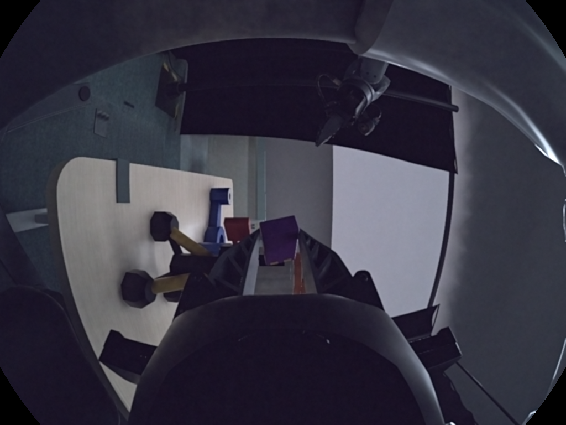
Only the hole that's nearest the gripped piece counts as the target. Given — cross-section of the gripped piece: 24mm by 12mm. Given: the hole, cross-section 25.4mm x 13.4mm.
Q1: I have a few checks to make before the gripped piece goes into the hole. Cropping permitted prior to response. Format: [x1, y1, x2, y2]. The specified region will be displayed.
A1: [220, 180, 360, 320]
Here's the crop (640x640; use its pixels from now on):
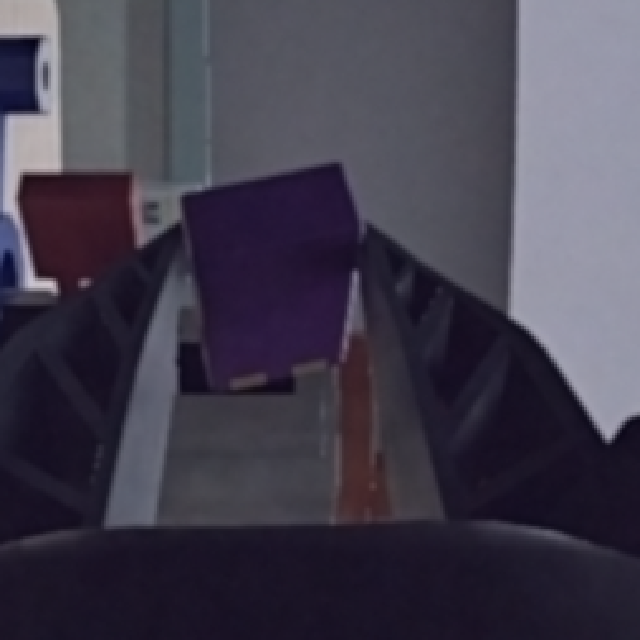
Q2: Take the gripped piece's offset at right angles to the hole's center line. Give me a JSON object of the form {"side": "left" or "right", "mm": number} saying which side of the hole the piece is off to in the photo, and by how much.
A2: {"side": "right", "mm": 7}
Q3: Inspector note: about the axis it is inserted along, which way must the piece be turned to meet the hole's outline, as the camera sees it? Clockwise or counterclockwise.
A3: clockwise
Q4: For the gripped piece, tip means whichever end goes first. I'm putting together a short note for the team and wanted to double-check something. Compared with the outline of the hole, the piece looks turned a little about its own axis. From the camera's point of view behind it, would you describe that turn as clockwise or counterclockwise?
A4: Counterclockwise
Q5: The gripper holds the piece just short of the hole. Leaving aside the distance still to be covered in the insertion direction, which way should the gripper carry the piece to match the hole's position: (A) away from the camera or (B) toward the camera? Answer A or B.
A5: A
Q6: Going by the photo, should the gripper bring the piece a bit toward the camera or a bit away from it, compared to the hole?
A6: A bit away from the camera, 12 mm.
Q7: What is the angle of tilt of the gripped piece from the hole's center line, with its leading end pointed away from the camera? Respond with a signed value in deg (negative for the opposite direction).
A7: 12.5
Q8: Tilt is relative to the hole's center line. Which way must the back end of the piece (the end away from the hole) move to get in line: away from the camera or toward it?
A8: Away from the camera
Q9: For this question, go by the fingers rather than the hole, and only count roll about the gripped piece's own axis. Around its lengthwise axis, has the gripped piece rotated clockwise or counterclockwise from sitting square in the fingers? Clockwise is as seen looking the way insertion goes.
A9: counterclockwise
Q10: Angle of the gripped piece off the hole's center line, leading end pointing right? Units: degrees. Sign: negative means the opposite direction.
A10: 0.7
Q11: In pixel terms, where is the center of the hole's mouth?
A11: (232, 367)
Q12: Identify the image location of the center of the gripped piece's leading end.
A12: (271, 350)
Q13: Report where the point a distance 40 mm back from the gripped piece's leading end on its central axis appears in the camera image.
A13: (270, 241)
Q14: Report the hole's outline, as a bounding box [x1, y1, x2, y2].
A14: [168, 340, 296, 395]
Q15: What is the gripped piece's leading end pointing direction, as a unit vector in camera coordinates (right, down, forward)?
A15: [-0.01, 0.57, 0.82]
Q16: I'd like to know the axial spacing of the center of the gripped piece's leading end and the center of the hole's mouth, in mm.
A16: 22 mm
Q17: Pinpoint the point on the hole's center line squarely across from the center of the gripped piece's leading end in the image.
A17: (229, 300)
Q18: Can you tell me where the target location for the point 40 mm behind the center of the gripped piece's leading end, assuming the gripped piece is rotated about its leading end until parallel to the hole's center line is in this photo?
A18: (272, 194)
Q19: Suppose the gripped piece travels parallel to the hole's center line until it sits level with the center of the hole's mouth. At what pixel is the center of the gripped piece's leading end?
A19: (270, 416)
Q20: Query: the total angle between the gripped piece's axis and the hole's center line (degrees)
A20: 12.5 degrees
